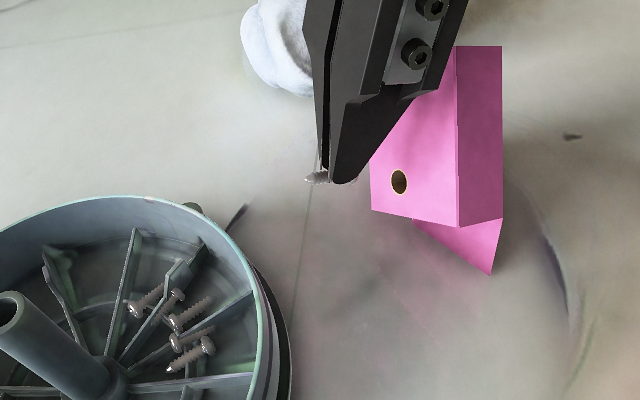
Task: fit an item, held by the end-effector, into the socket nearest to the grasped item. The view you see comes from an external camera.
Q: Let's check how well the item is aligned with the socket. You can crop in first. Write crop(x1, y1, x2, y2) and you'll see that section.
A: crop(260, 90, 440, 270)
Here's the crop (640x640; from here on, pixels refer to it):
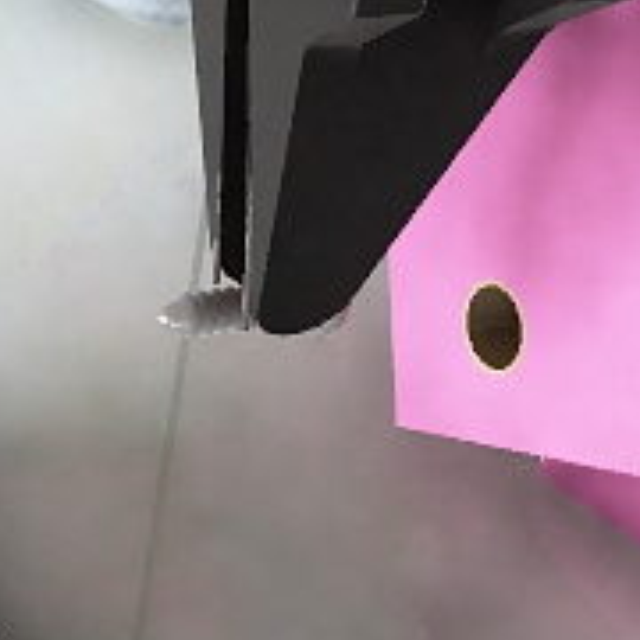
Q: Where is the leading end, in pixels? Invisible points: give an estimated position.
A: (335, 294)
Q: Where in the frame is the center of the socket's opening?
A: (493, 327)
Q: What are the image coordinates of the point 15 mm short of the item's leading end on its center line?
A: (161, 319)
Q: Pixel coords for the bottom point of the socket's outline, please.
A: (500, 370)
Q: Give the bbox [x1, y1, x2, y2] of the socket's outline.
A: [466, 285, 522, 369]
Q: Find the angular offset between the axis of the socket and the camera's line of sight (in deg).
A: 51°
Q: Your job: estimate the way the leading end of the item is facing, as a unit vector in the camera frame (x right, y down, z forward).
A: [0.85, -0.14, 0.50]
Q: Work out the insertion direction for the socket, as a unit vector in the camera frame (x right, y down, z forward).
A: [0.85, -0.14, 0.51]
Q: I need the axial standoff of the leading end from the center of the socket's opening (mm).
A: 15.7 mm
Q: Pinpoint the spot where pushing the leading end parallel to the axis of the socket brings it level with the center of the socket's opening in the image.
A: (496, 271)
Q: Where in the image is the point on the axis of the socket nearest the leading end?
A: (333, 353)
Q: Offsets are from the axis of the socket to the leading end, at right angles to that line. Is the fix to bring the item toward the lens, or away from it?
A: Away from the lens, 1.3 mm.
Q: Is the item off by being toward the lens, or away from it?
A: Toward the lens, 1.3 mm.
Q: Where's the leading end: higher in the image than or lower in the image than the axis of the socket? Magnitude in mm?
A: Higher, 4.3 mm
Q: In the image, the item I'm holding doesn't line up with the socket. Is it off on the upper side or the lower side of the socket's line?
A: upper
